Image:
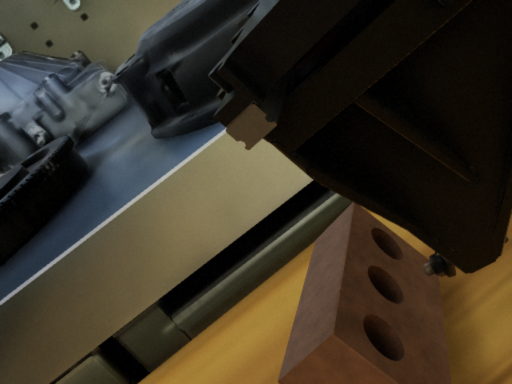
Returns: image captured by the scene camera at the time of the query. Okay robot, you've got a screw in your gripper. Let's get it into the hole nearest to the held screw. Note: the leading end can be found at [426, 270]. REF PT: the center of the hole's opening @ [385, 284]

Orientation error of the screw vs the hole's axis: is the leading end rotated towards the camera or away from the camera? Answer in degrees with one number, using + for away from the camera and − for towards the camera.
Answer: -1

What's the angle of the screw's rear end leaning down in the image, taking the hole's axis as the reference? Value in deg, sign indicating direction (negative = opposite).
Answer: 15

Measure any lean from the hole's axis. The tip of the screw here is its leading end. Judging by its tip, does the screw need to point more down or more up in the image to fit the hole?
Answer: down

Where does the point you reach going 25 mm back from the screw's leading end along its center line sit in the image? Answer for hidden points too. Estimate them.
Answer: [499, 238]

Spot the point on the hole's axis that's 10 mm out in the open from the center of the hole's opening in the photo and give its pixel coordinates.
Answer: [406, 266]

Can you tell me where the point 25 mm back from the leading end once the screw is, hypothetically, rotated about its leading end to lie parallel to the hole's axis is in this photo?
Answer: [484, 220]

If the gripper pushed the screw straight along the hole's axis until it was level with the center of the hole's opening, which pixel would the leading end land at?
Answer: [396, 296]
